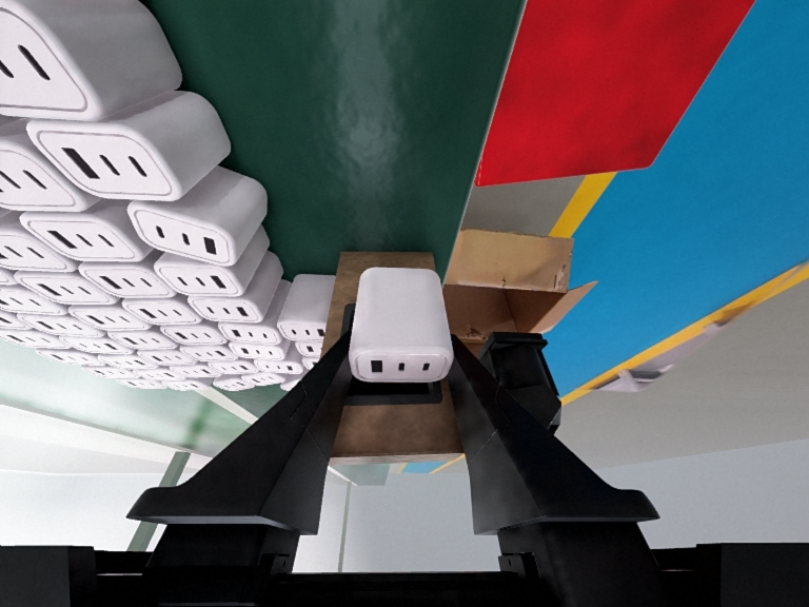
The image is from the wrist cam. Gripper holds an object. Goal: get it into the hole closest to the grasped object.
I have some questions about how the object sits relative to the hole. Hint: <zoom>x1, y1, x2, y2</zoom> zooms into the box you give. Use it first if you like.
<zoom>300, 300, 500, 500</zoom>
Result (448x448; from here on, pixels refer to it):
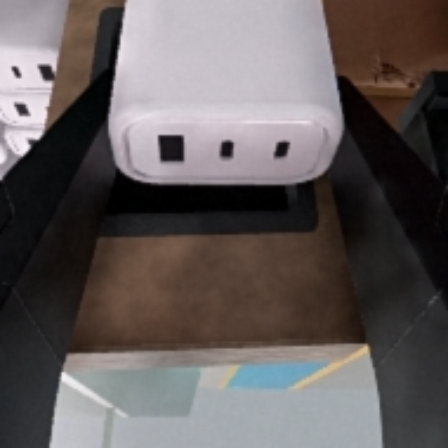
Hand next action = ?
Tilt the object's rear end 4.1 degrees to the near side, pivoting on its leading end. Shift the object 6 mm left. Then guide it straight in.
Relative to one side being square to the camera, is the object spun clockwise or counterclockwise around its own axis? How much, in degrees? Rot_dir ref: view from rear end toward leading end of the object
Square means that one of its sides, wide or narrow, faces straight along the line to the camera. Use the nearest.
4.0 degrees counterclockwise
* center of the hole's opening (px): x=195, y=104
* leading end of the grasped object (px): x=221, y=85
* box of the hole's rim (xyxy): [89, 19, 298, 214]
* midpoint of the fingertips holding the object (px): x=230, y=81
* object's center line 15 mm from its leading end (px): x=224, y=47
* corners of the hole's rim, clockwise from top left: x=113, y=20, x=278, y=19, x=298, y=210, x=89, y=214
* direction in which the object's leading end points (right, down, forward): [-0.06, 0.68, 0.73]
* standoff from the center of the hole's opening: 10 mm
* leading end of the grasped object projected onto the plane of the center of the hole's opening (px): x=220, y=106
